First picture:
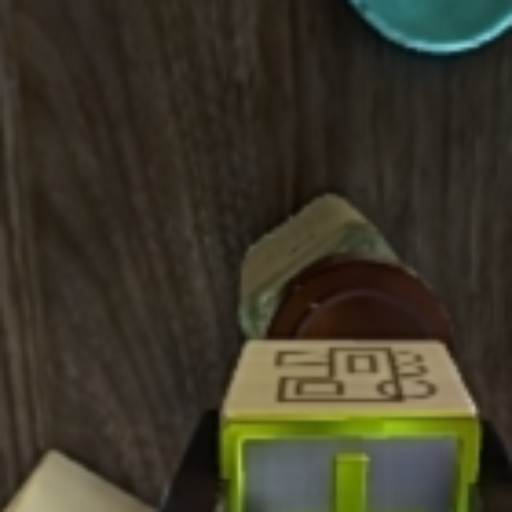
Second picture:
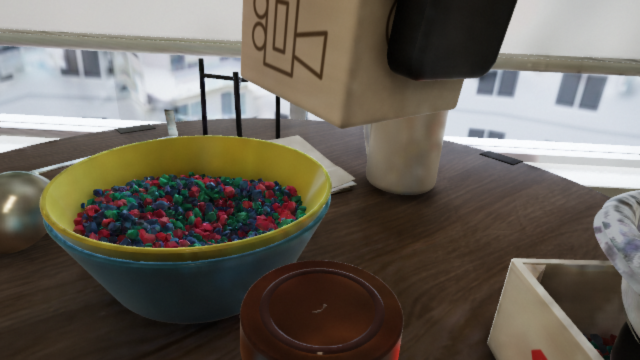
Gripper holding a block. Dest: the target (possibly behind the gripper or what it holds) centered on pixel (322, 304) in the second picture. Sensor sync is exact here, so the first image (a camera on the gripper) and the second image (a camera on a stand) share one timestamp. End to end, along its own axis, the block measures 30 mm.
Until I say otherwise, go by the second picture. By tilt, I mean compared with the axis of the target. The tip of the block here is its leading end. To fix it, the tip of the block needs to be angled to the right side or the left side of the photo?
It needs to be angled to the right side.
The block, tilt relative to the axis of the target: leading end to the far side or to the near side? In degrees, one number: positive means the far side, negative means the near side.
4
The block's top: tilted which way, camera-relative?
Toward the camera.
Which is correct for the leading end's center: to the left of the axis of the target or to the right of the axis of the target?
Right
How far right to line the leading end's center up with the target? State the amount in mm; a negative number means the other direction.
-1.9
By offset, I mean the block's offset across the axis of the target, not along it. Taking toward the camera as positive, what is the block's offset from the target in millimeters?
13.0 mm
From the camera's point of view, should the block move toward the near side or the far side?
Toward the far side.
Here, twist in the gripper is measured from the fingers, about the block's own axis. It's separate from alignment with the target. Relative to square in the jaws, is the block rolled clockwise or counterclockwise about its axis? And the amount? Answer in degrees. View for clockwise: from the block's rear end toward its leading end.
2 deg counterclockwise
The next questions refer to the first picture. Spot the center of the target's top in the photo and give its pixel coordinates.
(360, 360)
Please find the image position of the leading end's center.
(343, 433)
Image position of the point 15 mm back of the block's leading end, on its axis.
(345, 478)
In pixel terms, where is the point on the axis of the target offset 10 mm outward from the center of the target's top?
(366, 373)
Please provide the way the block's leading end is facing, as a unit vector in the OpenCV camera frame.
[-0.04, -0.31, 0.95]
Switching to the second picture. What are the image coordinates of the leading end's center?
(347, 94)
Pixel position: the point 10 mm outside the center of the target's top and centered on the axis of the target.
(324, 274)
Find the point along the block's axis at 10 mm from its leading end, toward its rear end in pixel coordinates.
(355, 38)
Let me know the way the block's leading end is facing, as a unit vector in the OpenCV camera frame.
[-0.12, 0.88, 0.46]
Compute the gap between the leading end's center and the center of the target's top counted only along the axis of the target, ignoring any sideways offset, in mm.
60.6
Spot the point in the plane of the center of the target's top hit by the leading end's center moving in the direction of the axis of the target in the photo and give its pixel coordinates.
(327, 340)
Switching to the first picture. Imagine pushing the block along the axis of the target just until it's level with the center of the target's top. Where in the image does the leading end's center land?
(313, 328)
